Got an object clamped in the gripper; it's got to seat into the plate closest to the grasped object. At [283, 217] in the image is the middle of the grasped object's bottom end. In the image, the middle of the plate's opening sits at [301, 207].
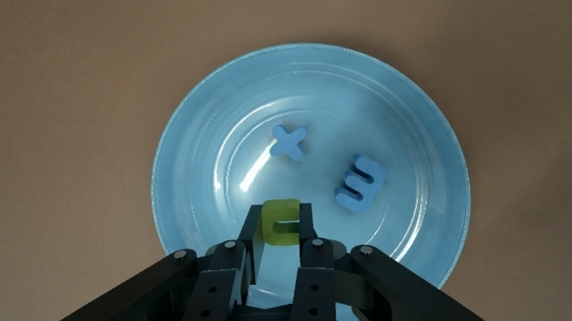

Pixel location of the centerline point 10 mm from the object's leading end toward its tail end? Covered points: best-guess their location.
[281, 225]
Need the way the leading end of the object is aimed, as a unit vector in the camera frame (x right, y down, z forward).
[0.04, -0.16, 0.99]
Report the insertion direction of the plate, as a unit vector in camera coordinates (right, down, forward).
[0.10, -0.15, 0.98]
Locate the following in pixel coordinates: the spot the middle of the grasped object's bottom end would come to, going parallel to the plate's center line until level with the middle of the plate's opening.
[286, 205]
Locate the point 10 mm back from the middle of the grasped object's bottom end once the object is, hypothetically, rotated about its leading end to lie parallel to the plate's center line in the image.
[280, 225]
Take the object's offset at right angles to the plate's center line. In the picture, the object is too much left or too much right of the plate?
Too much left
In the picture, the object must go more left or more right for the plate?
More right
